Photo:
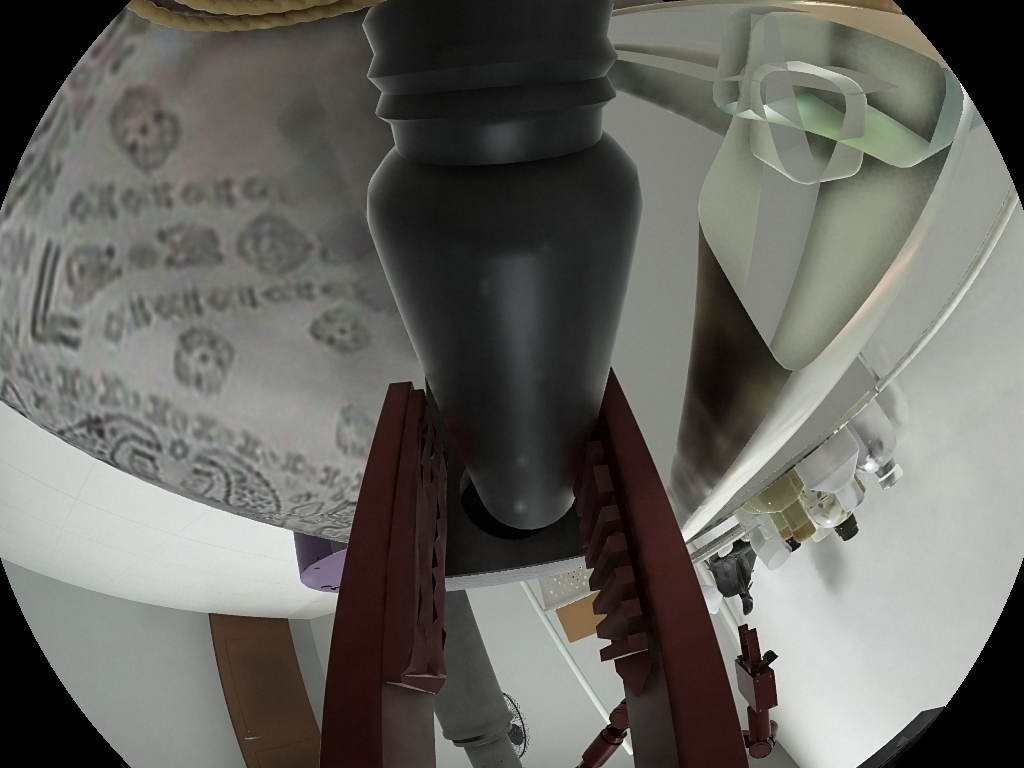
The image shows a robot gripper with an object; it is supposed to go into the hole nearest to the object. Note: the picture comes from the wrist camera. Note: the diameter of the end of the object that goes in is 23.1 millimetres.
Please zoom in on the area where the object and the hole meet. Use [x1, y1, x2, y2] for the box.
[360, 140, 870, 650]
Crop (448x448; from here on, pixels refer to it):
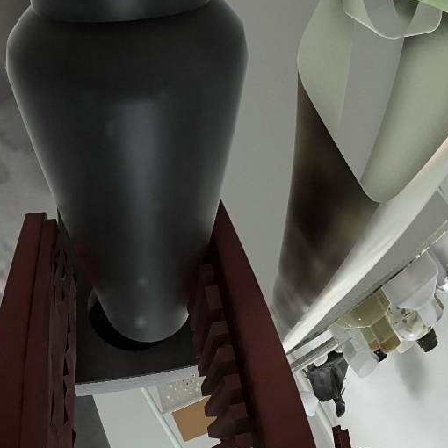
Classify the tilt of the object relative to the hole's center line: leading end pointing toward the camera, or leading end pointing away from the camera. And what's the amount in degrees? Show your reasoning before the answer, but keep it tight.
Leading end at [147, 301]
50 mm back along its center line: [138, 174]
If it were straight, that would be at [205, 158]
The difference has a component of 31.1 px toward the camera
At about 4.57 px/mm, that's 31.1 / 4.57 = 6.8 mm
Its back end leans asin(6.8 / 50) = 8° that way, so its leading end points away from the camera
So: 8° away
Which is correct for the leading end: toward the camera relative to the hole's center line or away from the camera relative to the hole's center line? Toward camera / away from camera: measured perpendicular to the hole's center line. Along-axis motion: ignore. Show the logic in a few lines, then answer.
Leading end at [147, 301], hole at [132, 308]
Gap along the axis ≈ 4.5 mm
Pushed straight in, it lands at [145, 307]
Its miss has a component of 4.6 px away from the camera
Scale that way ≈ 3.25 px/mm
Offset = 4.6 / 3.25 = 1.4 mm
So: Away
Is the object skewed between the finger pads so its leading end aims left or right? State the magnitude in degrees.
1° right
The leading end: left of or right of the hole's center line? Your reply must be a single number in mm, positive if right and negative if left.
3.3
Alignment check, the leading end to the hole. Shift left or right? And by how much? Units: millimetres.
3.3 mm left
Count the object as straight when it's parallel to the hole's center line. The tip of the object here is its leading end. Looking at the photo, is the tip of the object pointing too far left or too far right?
It's pointing too far right.
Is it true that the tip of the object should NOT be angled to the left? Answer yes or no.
no
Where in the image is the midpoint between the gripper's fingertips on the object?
[126, 247]
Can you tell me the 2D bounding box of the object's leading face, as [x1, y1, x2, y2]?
[105, 263, 190, 343]
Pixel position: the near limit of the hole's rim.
[116, 347]
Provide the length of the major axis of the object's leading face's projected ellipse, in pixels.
86
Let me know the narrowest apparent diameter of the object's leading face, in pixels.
79
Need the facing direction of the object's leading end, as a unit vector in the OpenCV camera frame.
[0.06, 0.57, 0.82]
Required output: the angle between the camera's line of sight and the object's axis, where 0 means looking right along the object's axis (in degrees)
20
